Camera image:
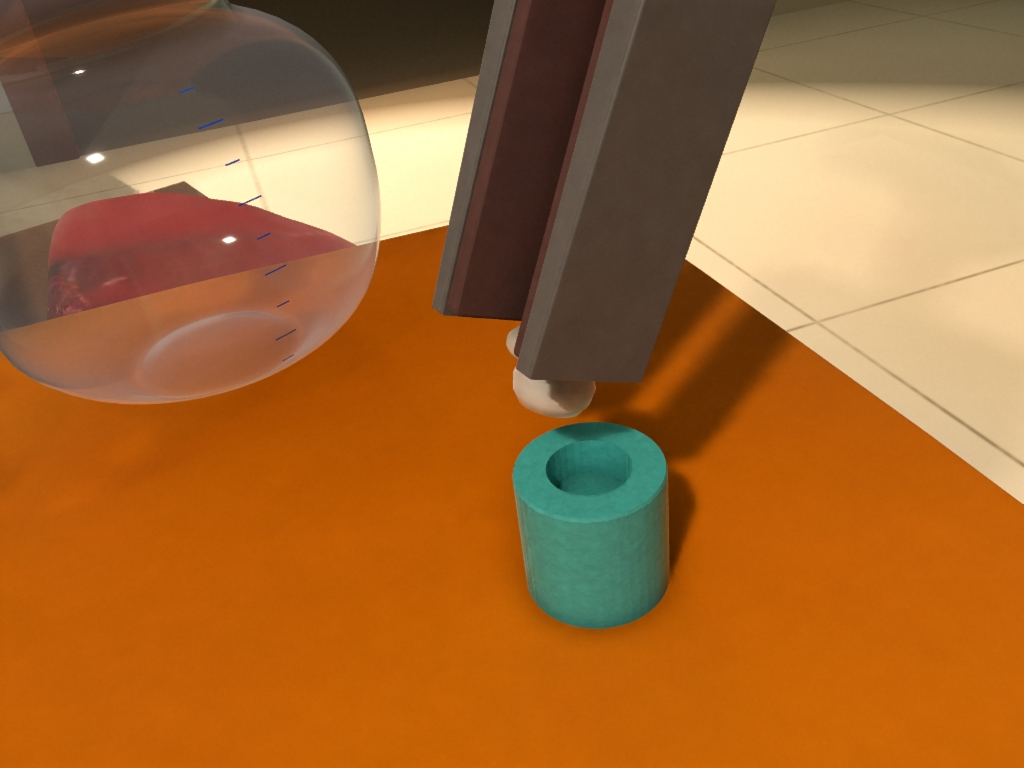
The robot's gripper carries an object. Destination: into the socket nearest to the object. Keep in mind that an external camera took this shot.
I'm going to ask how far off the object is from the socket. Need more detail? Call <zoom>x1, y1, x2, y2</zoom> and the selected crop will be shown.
<zoom>430, 320, 670, 560</zoom>
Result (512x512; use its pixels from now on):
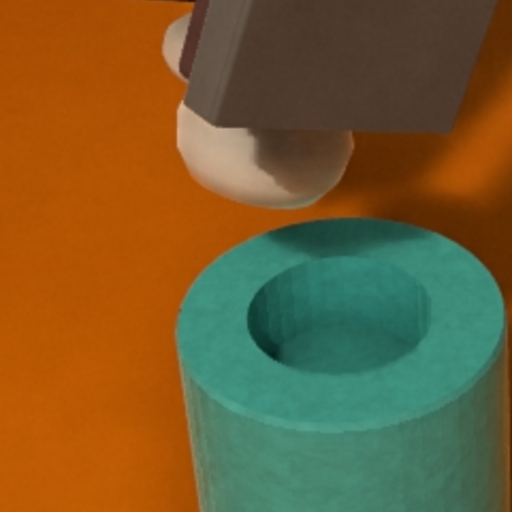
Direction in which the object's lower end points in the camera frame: [-0.19, 0.91, 0.36]
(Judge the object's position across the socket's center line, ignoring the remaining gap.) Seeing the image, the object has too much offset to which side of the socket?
The left
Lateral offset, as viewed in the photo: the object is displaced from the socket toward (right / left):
Left
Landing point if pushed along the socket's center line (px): (265, 291)
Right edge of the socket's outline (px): (432, 305)
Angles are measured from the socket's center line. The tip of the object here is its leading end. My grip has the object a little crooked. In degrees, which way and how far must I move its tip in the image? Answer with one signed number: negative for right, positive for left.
-17°
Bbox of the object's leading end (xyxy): [174, 146, 332, 214]
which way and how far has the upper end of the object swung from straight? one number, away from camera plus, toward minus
+12°
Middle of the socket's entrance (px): (339, 313)
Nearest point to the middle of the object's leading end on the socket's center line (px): (330, 199)
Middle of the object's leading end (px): (253, 179)
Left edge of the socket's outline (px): (246, 321)
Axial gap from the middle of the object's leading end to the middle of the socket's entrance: 10.6 mm
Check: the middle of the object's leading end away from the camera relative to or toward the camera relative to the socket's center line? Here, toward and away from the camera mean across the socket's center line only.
Away
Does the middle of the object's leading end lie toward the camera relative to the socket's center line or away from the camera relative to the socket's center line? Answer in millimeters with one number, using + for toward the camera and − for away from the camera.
-3.4
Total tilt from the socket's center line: 21°
